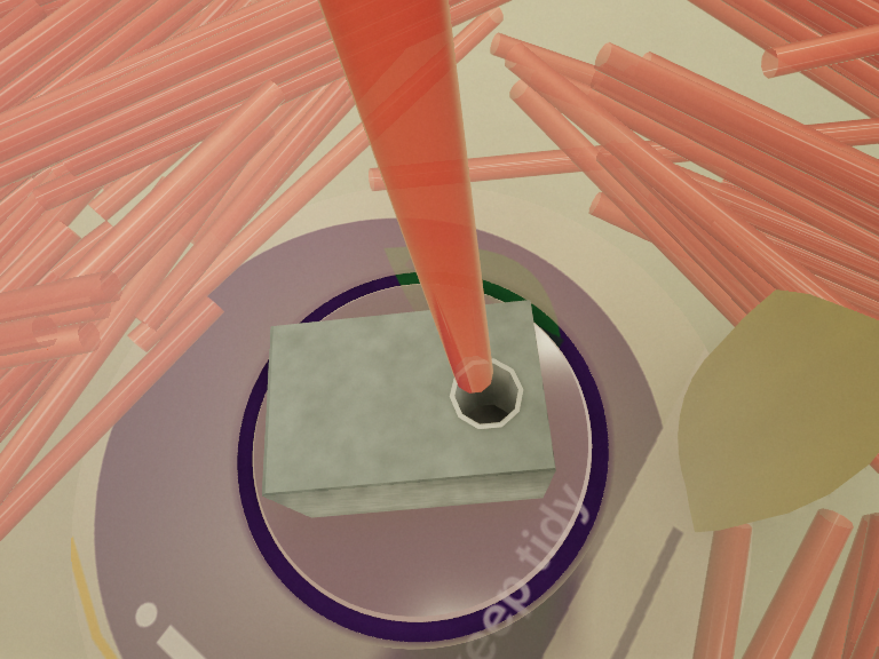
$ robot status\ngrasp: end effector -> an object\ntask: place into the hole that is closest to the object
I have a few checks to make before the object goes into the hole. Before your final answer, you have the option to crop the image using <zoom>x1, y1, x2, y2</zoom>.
<zoom>350, 250, 570, 470</zoom>
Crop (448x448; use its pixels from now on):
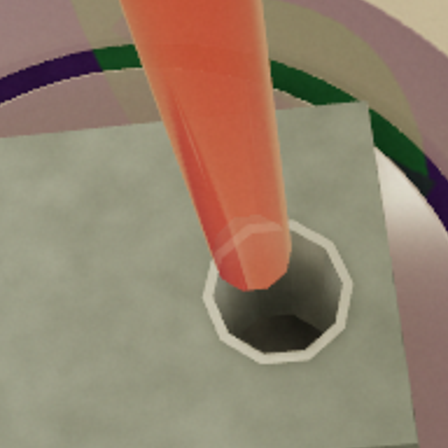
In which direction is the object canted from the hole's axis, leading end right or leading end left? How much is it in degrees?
Right, 2 deg
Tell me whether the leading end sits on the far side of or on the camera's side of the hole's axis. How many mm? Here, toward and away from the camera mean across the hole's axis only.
Far side, 0.3 mm
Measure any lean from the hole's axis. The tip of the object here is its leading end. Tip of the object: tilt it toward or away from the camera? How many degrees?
Toward, 5°
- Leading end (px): (251, 252)
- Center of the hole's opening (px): (277, 290)
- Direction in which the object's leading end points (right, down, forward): [0.12, 0.33, 0.94]
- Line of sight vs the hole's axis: 18 deg
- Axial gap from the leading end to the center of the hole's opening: 7.9 mm
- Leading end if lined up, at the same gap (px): (275, 255)
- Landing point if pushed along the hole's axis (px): (254, 287)
